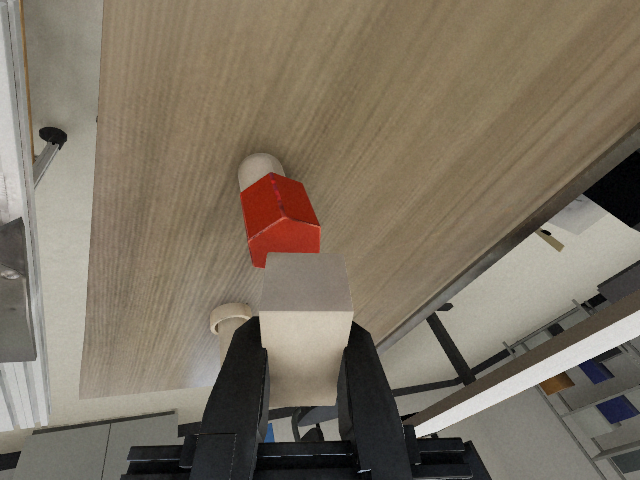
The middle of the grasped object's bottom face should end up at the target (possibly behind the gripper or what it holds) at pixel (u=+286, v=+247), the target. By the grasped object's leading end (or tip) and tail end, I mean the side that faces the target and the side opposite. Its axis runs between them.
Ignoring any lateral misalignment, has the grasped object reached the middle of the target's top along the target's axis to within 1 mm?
No
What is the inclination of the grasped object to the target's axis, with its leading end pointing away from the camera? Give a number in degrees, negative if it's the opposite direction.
12.6
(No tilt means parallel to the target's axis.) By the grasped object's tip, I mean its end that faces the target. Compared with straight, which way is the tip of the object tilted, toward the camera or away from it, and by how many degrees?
Away from the camera, 12.6°
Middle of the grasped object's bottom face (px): (303, 306)
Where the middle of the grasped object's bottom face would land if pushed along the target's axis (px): (285, 244)
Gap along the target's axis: 39.0 mm
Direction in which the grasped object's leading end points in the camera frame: [-0.05, -0.59, 0.80]
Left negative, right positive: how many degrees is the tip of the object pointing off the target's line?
11.9°
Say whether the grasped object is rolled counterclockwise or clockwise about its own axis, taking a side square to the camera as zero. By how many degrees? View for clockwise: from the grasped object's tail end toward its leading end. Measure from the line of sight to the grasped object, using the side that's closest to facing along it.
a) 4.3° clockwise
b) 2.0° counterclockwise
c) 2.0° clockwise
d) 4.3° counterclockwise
c
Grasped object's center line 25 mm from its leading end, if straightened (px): (318, 361)
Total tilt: 17.3°
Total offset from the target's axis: 2.3 mm
